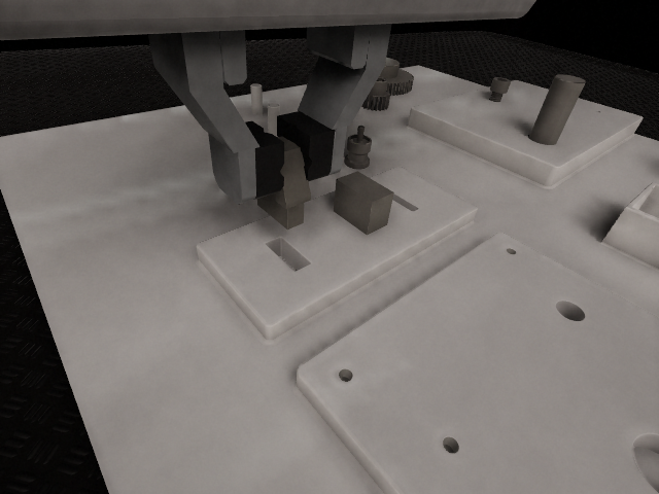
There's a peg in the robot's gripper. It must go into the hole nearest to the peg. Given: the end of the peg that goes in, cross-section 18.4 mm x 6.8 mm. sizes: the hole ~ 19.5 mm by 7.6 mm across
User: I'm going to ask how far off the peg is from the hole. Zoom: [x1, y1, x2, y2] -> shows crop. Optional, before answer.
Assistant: [220, 160, 350, 290]
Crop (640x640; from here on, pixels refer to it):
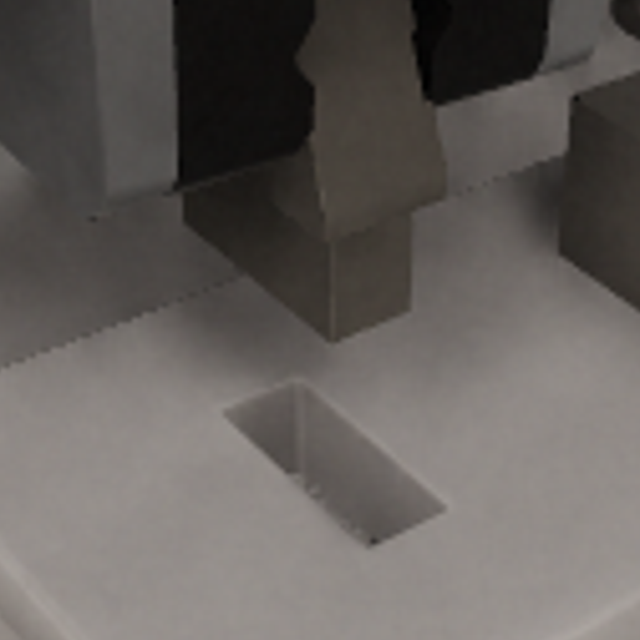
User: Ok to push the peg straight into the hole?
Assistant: Not yet. Shift the peg 2.6 mm right and 2.5 mm towards the camera. Then slide it straight in.
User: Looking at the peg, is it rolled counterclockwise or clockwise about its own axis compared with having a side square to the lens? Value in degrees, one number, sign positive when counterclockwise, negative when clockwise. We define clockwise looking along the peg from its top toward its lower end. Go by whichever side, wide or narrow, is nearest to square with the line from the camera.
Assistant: 35
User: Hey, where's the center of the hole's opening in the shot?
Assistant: (331, 456)
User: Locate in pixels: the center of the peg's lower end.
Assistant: (293, 265)
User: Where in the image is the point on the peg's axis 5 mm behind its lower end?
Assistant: (293, 206)
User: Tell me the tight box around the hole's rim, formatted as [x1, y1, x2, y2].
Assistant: [218, 374, 450, 547]
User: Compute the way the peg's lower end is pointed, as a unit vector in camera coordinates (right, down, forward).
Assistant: [-0.08, 0.77, 0.63]
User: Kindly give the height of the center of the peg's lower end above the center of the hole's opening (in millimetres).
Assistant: 15.9 mm
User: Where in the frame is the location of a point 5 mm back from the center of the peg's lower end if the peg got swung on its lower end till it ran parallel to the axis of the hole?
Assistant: (293, 206)
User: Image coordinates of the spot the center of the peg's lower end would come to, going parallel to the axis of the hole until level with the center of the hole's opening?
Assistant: (296, 435)
